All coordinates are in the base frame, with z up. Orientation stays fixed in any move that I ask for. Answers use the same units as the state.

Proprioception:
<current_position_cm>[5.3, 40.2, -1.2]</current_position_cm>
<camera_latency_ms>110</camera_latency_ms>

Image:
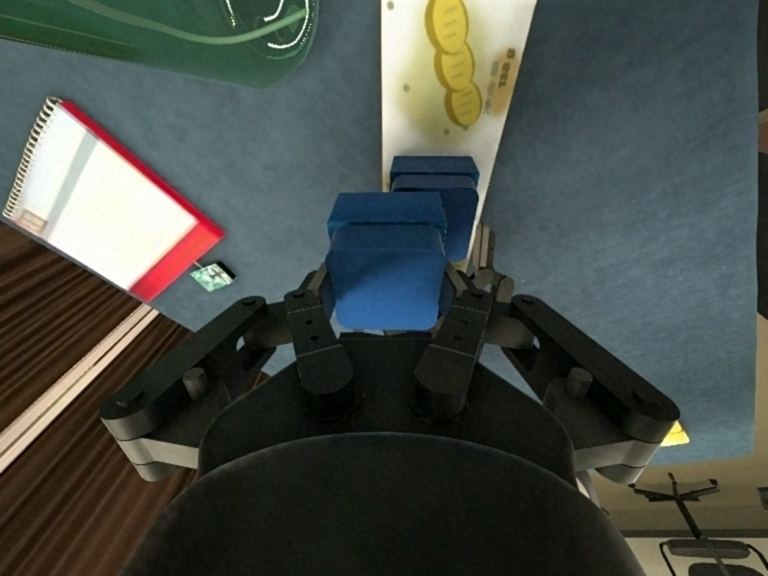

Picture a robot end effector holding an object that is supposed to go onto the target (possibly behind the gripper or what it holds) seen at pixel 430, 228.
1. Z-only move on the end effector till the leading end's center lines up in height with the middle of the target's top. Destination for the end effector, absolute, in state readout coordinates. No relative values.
[5.3, 40.2, -2.3]
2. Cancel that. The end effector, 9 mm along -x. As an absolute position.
[4.4, 40.2, -1.2]
